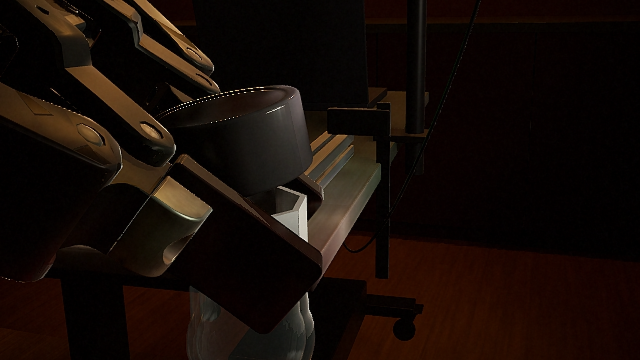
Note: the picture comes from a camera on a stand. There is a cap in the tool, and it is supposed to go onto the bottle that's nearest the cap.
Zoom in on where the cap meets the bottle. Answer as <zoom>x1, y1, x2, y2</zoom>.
<zoom>110, 10, 380, 280</zoom>
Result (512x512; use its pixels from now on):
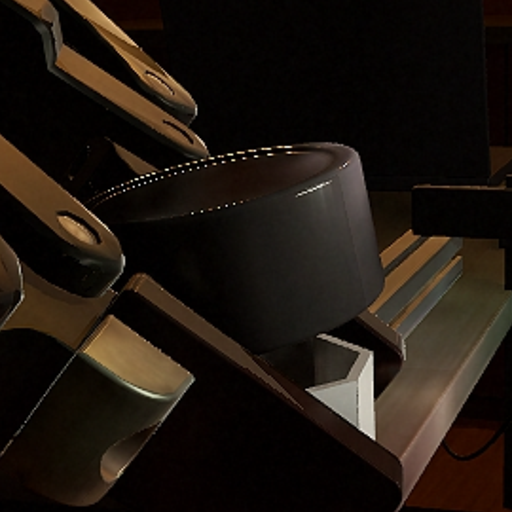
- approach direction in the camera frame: [0.02, 0.96, 0.27]
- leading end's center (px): [245, 314]
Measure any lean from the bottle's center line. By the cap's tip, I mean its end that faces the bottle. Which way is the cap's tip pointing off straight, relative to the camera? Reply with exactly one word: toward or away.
away
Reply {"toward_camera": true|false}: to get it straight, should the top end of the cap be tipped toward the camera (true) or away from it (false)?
{"toward_camera": false}
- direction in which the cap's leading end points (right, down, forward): [0.20, 0.93, 0.31]
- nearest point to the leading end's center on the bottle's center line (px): [247, 320]
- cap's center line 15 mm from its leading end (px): [215, 197]
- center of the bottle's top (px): [250, 363]
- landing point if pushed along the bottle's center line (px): [247, 357]
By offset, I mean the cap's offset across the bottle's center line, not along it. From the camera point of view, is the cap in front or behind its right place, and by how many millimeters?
Behind, 2.7 mm
